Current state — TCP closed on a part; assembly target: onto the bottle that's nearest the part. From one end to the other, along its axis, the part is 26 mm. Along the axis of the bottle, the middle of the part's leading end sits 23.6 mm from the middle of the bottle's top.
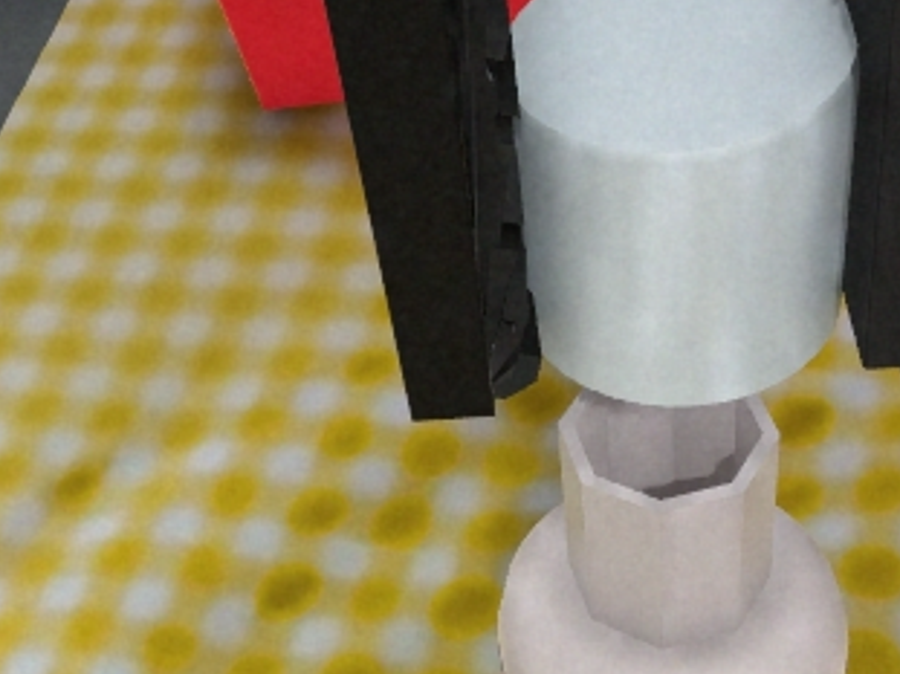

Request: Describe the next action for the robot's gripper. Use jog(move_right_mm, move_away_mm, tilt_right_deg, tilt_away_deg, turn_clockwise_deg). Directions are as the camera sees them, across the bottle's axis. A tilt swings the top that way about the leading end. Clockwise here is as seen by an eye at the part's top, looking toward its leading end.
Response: jog(-1.0, 5.8, 1, 0, 0)

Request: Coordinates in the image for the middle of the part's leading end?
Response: x=677, y=295

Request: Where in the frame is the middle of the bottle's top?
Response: x=666, y=429

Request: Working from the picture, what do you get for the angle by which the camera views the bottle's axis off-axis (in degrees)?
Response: 41°

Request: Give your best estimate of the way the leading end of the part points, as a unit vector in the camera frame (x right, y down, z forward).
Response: [0.20, 0.68, 0.71]

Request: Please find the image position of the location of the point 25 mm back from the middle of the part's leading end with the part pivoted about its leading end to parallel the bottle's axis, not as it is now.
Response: x=679, y=49

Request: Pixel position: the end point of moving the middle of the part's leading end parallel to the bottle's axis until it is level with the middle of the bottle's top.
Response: x=676, y=476
